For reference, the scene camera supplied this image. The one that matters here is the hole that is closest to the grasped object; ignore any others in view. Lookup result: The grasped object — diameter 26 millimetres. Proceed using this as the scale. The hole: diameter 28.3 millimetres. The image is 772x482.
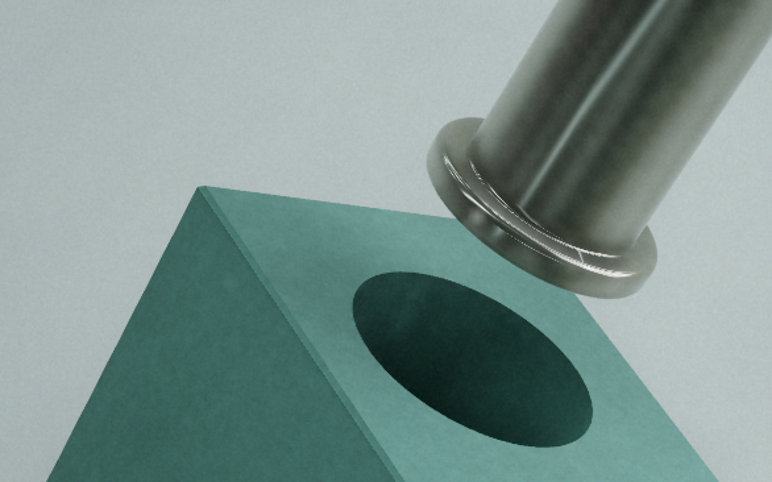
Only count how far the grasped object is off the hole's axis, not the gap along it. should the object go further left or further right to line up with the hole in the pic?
further right
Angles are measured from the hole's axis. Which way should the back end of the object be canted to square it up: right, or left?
It should be canted left.
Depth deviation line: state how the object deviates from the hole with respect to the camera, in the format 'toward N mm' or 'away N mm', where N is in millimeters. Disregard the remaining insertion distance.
away 1.7 mm
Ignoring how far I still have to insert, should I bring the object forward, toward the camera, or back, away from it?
I should bring it forward.
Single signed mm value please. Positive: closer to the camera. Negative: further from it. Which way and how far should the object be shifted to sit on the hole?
1.7
